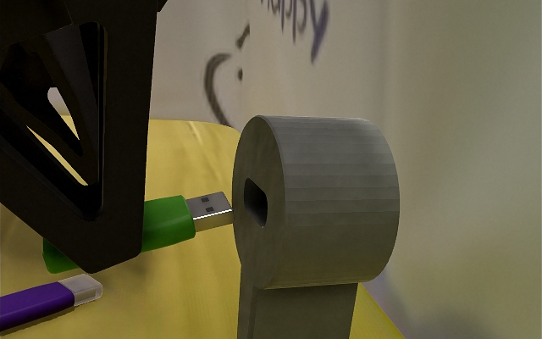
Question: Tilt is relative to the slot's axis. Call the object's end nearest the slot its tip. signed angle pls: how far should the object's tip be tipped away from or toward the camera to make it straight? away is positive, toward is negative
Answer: +6°
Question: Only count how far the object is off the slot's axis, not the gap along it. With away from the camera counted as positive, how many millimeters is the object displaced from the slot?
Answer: 8.3 mm
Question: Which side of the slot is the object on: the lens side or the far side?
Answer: the far side
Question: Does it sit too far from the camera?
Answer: Yes.
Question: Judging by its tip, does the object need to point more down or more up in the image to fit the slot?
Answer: down
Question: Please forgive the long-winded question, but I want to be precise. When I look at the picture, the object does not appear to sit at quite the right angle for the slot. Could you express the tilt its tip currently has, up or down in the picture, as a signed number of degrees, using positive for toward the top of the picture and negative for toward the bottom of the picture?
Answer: +12°
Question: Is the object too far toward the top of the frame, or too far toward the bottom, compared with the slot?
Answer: Too far toward the bottom
